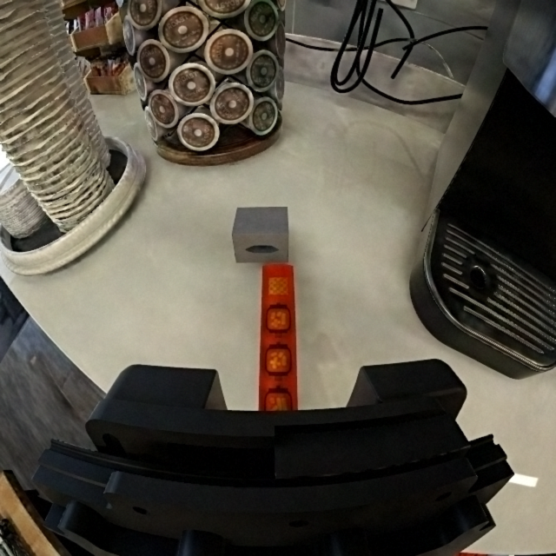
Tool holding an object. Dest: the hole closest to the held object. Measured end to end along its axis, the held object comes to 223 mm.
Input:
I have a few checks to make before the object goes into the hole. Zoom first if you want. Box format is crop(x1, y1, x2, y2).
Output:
crop(190, 230, 340, 380)
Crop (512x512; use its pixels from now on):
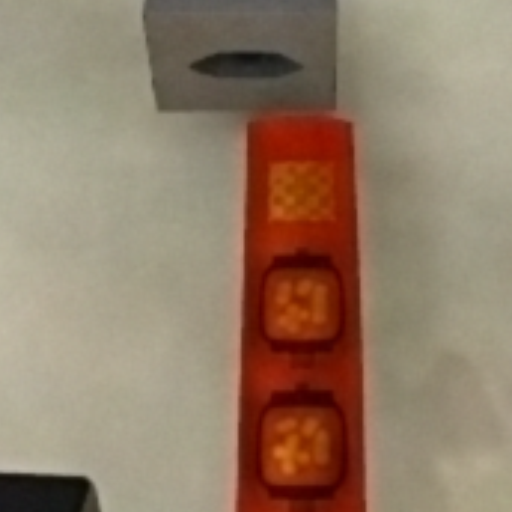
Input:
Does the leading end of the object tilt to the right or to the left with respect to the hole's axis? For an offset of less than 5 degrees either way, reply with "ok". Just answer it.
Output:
ok
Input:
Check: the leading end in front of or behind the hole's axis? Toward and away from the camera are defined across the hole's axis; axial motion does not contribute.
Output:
Behind
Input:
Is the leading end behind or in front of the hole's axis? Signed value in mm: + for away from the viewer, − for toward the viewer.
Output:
8.6
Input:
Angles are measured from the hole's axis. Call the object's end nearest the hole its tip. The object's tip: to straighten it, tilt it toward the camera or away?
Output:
Away, by 10°.
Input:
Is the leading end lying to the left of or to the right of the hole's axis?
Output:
Right
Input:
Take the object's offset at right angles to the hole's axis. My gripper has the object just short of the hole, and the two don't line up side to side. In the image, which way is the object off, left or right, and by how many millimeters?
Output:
Right, 11.6 mm
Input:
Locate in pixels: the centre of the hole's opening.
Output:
(246, 65)
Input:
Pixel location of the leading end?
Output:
(300, 120)
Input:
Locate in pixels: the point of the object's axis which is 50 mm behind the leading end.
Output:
(301, 341)
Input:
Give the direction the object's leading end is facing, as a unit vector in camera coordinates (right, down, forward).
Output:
[0.00, -0.84, 0.54]
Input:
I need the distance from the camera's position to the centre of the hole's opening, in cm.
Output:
20.7 cm
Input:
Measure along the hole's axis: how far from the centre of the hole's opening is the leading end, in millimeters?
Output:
7.3 mm
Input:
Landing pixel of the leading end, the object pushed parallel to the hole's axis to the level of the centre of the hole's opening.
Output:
(300, 97)
